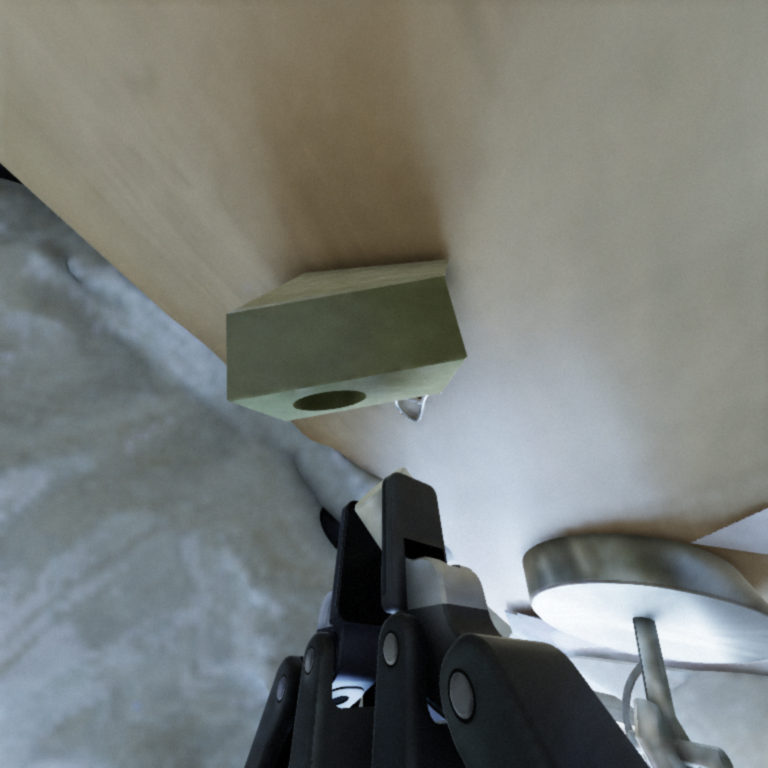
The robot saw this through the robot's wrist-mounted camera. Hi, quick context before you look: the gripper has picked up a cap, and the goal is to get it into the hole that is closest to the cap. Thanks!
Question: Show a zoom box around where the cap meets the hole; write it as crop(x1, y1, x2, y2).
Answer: crop(250, 320, 480, 550)
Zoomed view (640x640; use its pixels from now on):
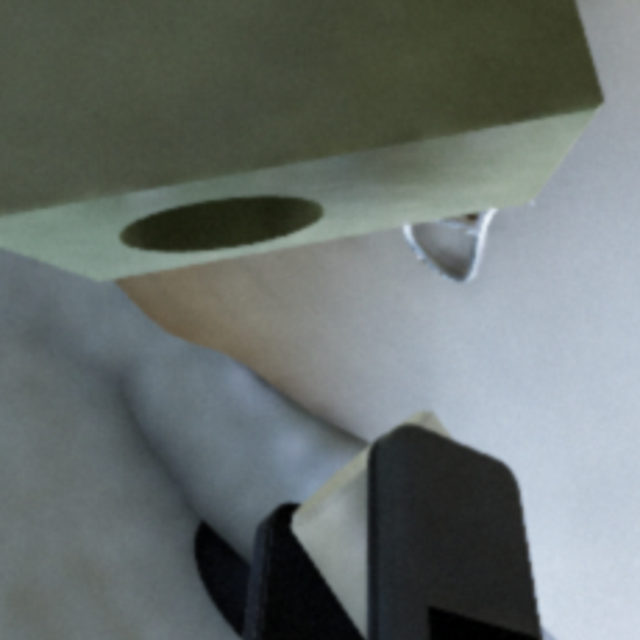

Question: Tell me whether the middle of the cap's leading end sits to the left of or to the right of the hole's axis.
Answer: Right

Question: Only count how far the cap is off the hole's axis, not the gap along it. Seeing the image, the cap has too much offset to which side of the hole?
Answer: The right

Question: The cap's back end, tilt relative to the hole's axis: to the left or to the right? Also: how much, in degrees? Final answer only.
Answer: 27° right
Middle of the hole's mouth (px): (225, 227)
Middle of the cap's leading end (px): (359, 461)
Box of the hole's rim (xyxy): [119, 196, 324, 252]
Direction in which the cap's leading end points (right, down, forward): [-0.60, -0.77, 0.20]
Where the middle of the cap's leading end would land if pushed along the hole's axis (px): (319, 212)
